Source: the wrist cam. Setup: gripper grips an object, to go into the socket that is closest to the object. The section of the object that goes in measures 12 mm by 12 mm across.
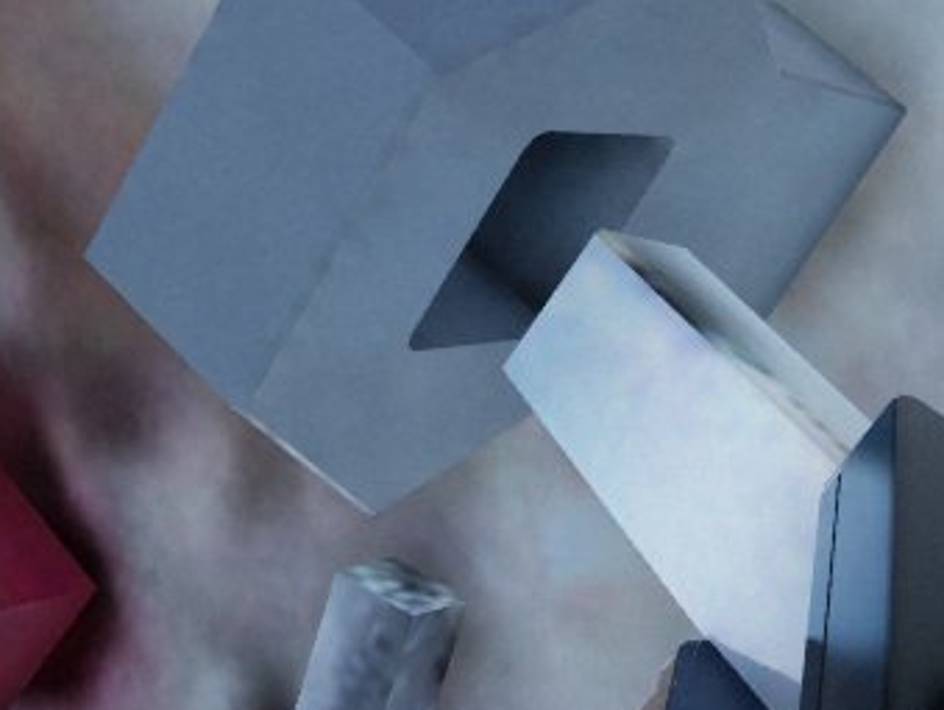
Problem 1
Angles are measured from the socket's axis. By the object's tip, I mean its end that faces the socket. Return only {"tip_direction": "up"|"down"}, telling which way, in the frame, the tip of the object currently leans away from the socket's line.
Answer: {"tip_direction": "up"}

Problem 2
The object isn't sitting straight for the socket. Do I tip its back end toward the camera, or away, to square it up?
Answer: Away

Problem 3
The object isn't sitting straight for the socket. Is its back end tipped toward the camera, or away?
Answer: Toward

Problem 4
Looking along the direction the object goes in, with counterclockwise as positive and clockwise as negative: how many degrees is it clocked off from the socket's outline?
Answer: -6°

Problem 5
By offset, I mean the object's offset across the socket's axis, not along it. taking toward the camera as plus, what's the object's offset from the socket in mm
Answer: +3.2 mm

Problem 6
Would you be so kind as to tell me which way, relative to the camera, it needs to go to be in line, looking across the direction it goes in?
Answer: Away from the camera
